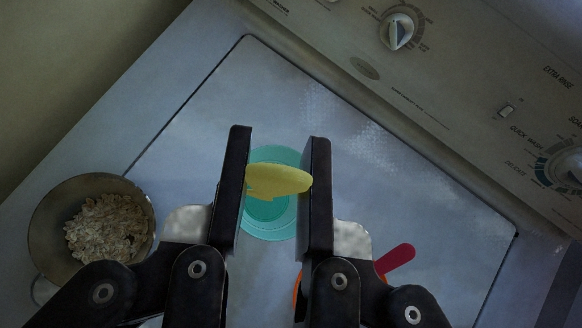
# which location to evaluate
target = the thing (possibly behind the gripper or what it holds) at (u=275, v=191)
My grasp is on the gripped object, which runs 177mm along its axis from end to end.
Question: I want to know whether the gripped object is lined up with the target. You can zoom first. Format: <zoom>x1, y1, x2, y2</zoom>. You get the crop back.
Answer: <zoom>120, 50, 340, 270</zoom>
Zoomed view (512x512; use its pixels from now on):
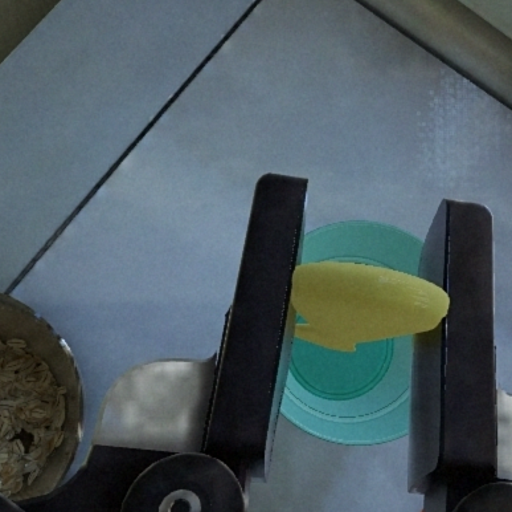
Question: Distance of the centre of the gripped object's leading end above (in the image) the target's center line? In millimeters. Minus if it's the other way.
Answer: -7.6
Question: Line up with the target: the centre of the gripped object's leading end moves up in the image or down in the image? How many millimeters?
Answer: Up, 7.6 mm
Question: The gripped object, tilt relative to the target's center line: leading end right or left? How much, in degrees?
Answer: Right, 1°
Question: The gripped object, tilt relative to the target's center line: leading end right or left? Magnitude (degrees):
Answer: Right, 1°
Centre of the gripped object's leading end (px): (338, 349)
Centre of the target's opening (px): (361, 330)
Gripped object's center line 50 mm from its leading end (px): (346, 343)
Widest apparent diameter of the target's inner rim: 218 px
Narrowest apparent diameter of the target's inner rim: 215 px
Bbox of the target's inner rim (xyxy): [251, 224, 467, 441]
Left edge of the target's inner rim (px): (251, 329)
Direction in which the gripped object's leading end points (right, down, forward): [-0.13, 0.16, 0.98]
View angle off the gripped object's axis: 3°
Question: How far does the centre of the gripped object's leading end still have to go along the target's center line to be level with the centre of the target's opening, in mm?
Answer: Hard to tell from nearly end-on: roughly 0 to 19 mm. A look from the side would settle it.
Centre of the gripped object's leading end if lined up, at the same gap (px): (363, 329)
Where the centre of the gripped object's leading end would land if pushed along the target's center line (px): (337, 349)
